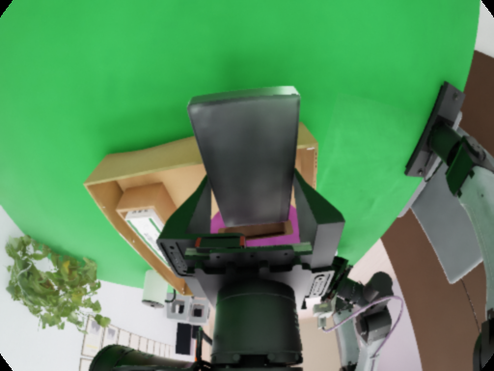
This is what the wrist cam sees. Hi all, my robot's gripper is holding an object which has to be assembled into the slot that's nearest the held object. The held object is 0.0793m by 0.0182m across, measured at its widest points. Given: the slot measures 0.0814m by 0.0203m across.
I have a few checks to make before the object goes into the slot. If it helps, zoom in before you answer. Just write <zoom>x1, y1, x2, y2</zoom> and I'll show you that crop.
<zoom>130, 40, 380, 290</zoom>
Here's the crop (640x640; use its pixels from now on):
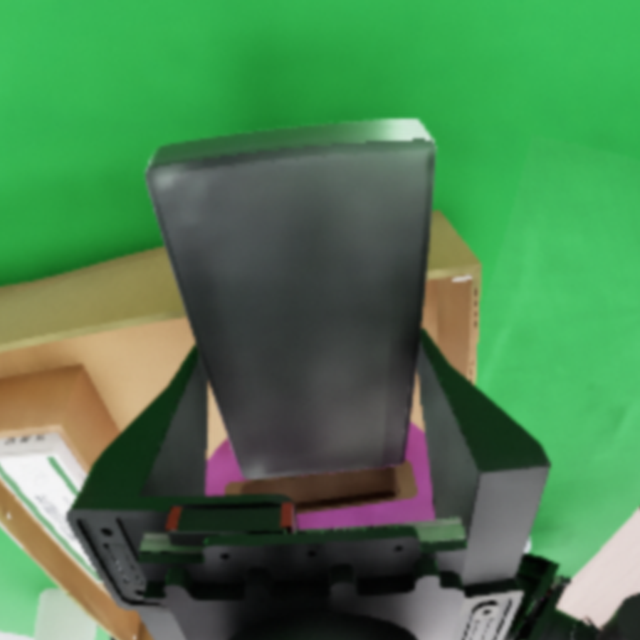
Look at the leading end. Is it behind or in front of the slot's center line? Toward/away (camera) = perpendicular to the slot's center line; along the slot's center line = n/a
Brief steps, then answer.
Leading end at (322, 459), slot at (318, 491)
Gap along the axis ≈ 18.5 mm
Pushed straight in, it lands at (326, 481)
Its miss has a component of 8.1 px away from the viewer
Scale that way ≈ 1.58 px/mm
Offset = 8.1 / 1.58 = 5.1 mm
So: behind
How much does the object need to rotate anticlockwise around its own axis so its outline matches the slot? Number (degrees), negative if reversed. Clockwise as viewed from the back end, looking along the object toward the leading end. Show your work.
Across its leading end, its midline runs from (244, 466) to (400, 451)
Matched to the slot, that would run from (244, 467) to (400, 450)
So it's rolled about 1° clockwise
So: 1
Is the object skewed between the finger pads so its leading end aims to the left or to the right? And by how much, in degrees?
0°
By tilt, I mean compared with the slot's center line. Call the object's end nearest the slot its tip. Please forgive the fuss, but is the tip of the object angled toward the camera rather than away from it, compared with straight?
No
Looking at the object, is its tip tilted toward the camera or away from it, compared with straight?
away
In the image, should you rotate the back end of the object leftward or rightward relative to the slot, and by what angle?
Leftward, 2°
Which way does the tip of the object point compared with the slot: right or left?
Left
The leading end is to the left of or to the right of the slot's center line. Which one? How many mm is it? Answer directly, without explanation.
4.9 mm right
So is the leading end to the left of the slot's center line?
no
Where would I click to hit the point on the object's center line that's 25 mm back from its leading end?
(319, 430)
